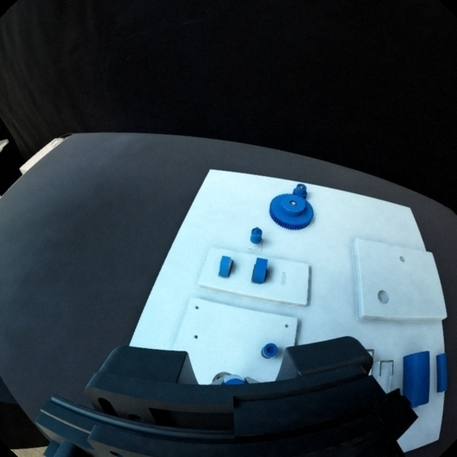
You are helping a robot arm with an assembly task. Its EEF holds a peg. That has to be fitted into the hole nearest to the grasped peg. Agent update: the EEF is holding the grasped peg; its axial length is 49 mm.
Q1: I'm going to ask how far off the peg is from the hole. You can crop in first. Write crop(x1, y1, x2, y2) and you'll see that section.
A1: crop(180, 330, 280, 430)
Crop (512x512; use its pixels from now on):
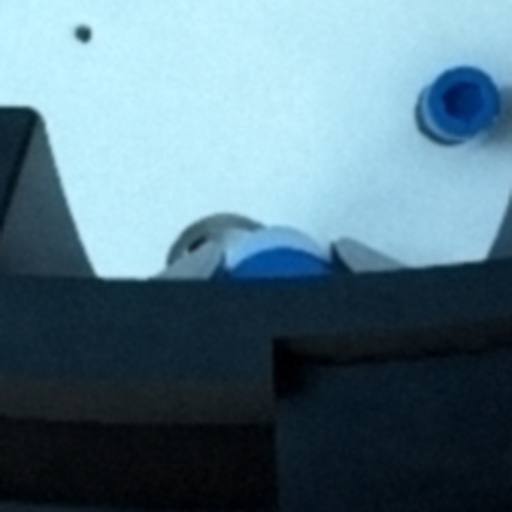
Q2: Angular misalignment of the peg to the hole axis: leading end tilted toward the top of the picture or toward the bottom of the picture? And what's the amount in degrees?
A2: up, 4°
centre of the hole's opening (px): (228,273)
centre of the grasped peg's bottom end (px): (278,270)
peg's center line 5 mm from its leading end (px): (278,273)
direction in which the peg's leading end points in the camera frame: [0.02, 0.58, 0.81]
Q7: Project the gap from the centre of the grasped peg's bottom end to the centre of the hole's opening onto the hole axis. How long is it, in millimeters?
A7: Can't tell exactly from nearly end-on: probably 3 to 25 mm. A look from the side would settle it.
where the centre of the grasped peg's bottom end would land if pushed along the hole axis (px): (278,267)
